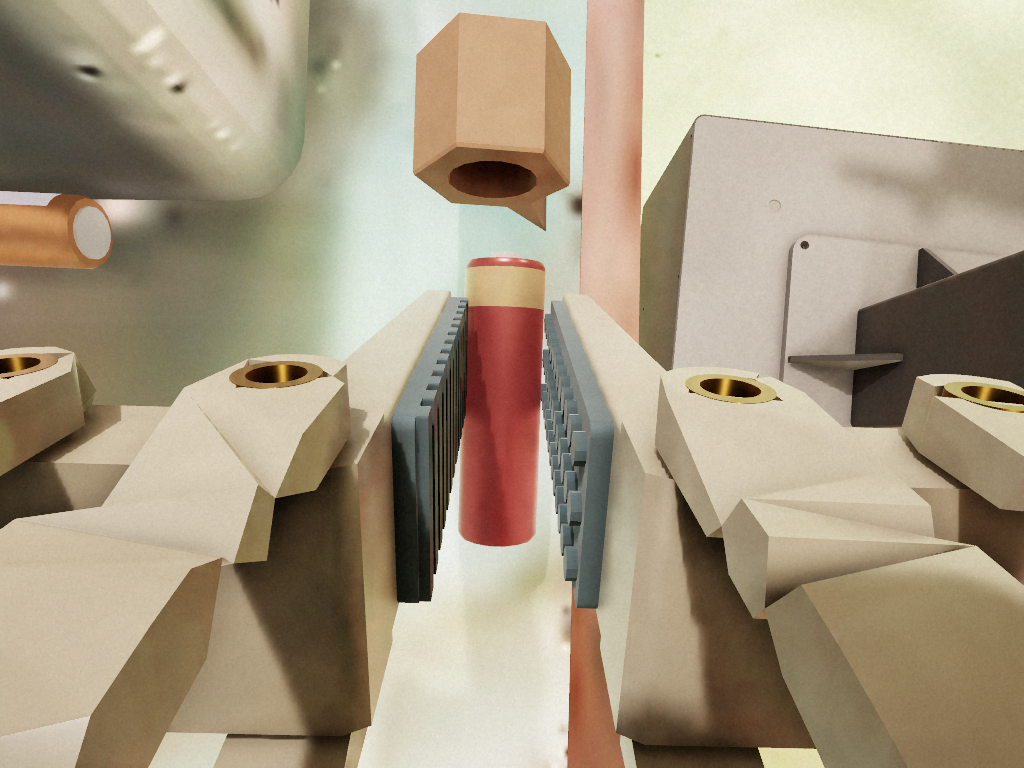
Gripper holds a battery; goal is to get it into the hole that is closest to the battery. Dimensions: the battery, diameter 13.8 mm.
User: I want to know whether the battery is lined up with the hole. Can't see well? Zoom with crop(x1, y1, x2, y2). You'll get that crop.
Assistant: crop(230, 60, 680, 510)
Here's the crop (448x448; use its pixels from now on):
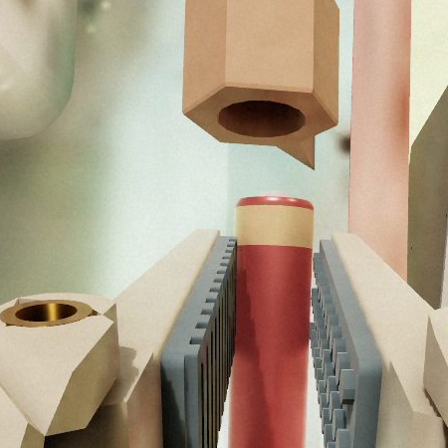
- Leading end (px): (274, 192)
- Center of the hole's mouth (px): (261, 120)
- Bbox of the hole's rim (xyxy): [216, 100, 305, 137]
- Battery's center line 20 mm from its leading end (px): (271, 307)
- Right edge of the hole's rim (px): (306, 121)
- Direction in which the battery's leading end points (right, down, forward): [0.03, -1.00, -0.05]
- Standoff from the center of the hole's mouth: 11 mm
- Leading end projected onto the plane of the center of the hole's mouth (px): (275, 133)
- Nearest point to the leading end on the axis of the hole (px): (260, 182)
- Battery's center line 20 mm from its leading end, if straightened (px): (272, 306)
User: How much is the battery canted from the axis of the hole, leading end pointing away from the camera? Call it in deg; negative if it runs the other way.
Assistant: -8
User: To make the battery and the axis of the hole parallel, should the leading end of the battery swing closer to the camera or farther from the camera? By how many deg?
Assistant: 8° farther
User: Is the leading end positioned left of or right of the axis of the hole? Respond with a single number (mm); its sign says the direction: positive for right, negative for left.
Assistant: 2
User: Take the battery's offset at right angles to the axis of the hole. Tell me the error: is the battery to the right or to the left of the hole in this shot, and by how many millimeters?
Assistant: To the right, 2 millimeters
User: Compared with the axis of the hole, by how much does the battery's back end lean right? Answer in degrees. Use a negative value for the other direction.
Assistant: -1
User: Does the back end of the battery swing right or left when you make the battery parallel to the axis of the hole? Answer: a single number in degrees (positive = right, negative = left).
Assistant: 1
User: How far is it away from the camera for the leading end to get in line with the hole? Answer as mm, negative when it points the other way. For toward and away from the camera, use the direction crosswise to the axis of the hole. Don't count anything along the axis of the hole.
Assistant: -5
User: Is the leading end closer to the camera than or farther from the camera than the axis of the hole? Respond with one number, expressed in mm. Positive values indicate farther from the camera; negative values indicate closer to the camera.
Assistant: 5
